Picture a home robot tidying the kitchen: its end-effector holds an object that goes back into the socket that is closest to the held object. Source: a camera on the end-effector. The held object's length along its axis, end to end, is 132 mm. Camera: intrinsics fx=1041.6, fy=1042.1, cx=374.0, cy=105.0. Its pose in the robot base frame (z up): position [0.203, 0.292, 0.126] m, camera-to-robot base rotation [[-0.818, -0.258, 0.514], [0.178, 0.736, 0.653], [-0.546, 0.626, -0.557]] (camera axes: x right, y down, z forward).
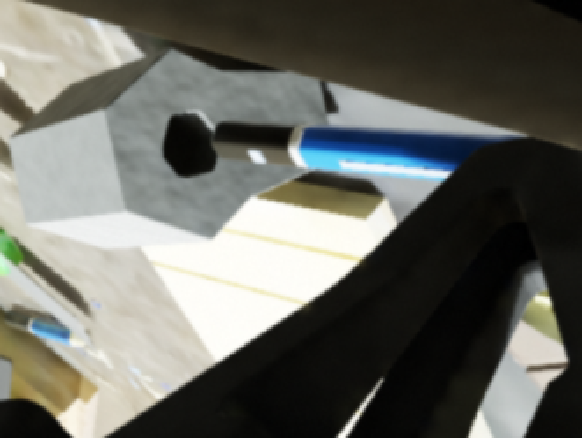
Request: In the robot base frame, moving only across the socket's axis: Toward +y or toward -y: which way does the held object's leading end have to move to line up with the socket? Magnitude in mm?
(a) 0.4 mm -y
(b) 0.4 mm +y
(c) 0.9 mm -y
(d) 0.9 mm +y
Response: c

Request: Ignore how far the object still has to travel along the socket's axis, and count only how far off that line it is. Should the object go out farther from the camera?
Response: No

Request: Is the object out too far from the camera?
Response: Yes

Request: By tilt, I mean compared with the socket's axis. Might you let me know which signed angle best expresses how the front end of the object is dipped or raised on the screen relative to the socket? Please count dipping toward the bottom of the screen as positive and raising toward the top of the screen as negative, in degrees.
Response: -10°

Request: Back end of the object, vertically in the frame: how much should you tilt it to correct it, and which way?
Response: 10°, up

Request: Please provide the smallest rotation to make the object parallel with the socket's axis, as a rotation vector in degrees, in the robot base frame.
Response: [0, 0, 12]

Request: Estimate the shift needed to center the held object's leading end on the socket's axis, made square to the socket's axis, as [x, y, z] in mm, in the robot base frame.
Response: [0.5, -0.9, 1.3]

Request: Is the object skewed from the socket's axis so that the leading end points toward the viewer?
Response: Yes

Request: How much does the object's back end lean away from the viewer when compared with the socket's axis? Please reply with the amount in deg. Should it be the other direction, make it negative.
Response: 6

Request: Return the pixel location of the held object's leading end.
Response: (222, 138)

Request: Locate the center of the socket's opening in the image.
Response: (191, 144)

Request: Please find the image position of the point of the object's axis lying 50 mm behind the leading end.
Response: (420, 154)

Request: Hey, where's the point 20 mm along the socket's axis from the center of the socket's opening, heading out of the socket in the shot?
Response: (245, 132)

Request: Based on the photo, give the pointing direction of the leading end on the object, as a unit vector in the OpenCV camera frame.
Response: [-0.73, -0.03, 0.68]

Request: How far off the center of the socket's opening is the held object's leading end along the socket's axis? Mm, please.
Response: 9.2 mm

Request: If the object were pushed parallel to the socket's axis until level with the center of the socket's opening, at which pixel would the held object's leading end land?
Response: (199, 143)

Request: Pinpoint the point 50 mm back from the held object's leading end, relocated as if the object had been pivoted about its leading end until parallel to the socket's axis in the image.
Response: (388, 103)
